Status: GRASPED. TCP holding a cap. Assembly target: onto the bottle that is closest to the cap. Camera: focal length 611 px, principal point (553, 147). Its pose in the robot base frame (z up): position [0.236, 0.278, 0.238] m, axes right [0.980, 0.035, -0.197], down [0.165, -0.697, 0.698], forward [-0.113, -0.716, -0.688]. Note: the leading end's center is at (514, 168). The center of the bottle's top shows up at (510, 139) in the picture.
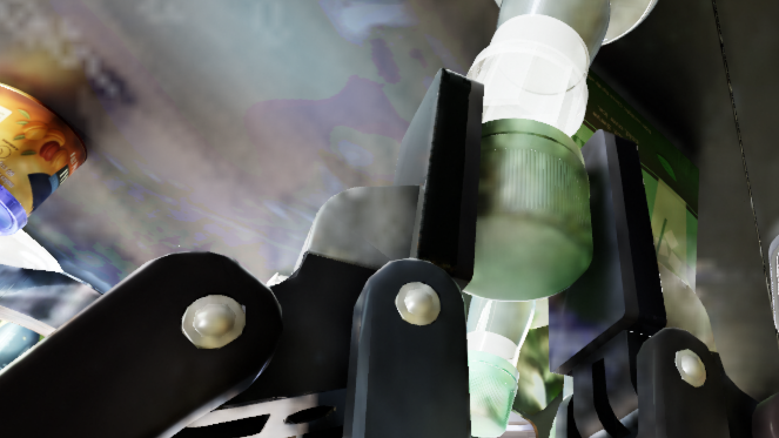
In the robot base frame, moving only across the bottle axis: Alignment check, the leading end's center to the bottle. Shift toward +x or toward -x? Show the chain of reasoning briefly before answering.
Move to the right ≈ -2.4 mm, along [0.97, -0.24, 0.00]
Move further from the camera ≈ -1.3 mm, along [-0.24, -0.97, 0.00]
x: -2.4 × 0.97 + -1.3 × -0.24 = -2.0 mm
Answer: -x

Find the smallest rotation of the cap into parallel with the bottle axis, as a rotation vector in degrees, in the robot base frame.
[1, -13, 0]

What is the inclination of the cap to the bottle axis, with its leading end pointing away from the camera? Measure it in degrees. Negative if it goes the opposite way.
+4

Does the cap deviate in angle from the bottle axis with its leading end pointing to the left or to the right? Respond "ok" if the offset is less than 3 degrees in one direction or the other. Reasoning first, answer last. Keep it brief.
Leading end at (514, 168)
20 mm back along its center line: (513, 262)
If it were straight, that would be at (484, 260)
The difference has a component of 28.1 px to the right
At about 6.41 px/mm, that's 28.1 / 6.41 = 4.4 mm
Its back end leans asin(4.4 / 20) = 13° that way, so its leading end points to the left
Answer: Left

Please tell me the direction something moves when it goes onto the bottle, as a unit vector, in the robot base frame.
[0.00, 0.00, -1.00]

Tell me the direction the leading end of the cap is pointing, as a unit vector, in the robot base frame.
[-0.23, -0.01, -0.97]

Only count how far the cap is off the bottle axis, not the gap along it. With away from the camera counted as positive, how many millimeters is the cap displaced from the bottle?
1.3 mm

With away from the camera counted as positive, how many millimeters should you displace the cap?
-1.3 mm
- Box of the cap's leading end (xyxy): [444, 116, 584, 212]
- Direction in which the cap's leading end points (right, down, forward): [-0.03, -0.71, 0.70]
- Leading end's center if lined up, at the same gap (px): (503, 159)
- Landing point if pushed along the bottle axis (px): (521, 148)
